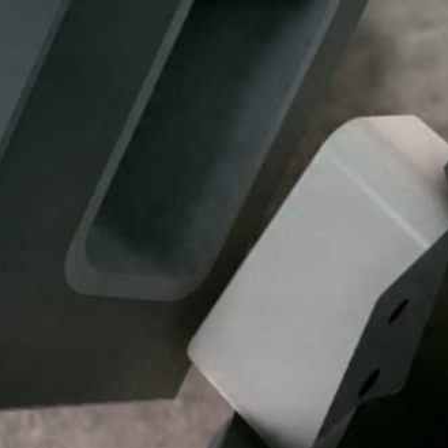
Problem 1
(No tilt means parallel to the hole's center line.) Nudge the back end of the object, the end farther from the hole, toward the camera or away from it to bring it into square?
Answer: Toward the camera
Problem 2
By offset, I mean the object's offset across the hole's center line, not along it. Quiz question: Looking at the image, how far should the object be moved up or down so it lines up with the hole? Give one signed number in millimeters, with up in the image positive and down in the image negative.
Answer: +9.0 mm
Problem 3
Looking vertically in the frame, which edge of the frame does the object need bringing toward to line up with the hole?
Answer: The top edge
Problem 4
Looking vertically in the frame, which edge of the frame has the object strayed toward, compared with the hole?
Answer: The bottom edge
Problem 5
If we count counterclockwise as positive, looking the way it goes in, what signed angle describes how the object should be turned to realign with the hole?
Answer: -12.0°
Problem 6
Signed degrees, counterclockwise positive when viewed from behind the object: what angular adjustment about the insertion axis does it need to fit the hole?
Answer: -12.0
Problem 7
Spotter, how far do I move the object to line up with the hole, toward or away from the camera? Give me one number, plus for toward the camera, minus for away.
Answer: +24.3 mm
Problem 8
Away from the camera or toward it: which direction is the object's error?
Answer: Away from the camera.
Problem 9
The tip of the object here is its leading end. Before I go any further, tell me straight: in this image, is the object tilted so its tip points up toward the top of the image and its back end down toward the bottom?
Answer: Yes
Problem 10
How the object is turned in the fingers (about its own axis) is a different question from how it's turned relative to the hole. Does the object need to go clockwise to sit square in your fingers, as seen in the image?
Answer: Yes
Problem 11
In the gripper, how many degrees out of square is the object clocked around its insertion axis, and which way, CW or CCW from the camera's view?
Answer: 11.3° CCW
